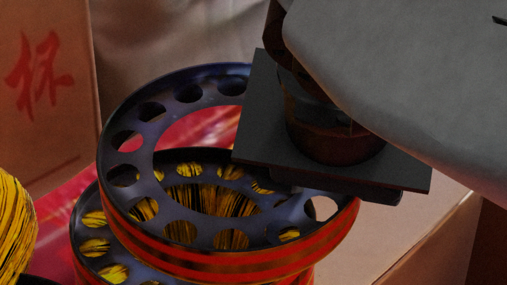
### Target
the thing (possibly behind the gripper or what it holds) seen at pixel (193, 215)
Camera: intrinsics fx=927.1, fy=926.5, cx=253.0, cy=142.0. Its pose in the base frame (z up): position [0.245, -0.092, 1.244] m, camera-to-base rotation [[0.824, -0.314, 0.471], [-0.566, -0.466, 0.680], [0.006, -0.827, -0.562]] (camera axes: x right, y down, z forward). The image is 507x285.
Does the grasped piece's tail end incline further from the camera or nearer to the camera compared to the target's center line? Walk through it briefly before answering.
If it were straight, the grasped piece would be seen about 53° from end-on
It's seen about 43° from end-on
Its tail end leans 53 - 43 = 10° nearer to the camera, so its leading end points further from the camera
=> Nearer
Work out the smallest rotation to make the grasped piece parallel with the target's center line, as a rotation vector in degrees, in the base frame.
[-9, 5, 0]
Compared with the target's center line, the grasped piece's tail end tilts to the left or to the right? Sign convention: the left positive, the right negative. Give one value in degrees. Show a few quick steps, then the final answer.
Leading end at [231, 182]
30 mm back along its center line: [231, 149]
If it were straight, that would be at [231, 143]
The difference has a component of 0.2 px to the left
At about 1.61 px/mm, that's 0.2 / 1.61 = 0.1 mm
Its tail end leans asin(0.1 / 30) = 0° that way
=> 0
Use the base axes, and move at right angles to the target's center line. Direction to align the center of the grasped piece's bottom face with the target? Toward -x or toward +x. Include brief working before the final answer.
Move to the right ≈ -25.4 mm, along [0.85, -0.52, 0.00]
Move further from the camera ≈ 12.7 mm, along [0.52, 0.85, 0.00]
x: -25.4 × 0.85 + 12.7 × 0.52 = -15.0 mm
=> -x
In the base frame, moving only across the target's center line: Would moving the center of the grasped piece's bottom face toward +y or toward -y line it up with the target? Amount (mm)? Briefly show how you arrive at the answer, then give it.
Move to the right ≈ -25.4 mm, along [0.85, -0.52, 0.00]
Move further from the camera ≈ 12.7 mm, along [0.52, 0.85, 0.00]
y: -25.4 × -0.52 + 12.7 × 0.85 = 24.0 mm
=> 24.0 mm +y
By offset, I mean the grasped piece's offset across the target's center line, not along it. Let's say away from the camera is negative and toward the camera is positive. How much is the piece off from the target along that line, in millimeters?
+12.7 mm
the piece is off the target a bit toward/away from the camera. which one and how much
toward, 12.7 mm
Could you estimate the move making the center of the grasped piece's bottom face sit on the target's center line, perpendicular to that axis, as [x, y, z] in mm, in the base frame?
[-15.0, 24.1, 0.0]
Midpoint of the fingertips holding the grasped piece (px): [332, 183]
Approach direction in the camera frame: [-0.01, 0.83, 0.56]
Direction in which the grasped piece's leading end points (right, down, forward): [-0.01, 0.72, 0.70]
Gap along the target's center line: 36.5 mm
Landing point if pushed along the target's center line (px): [232, 226]
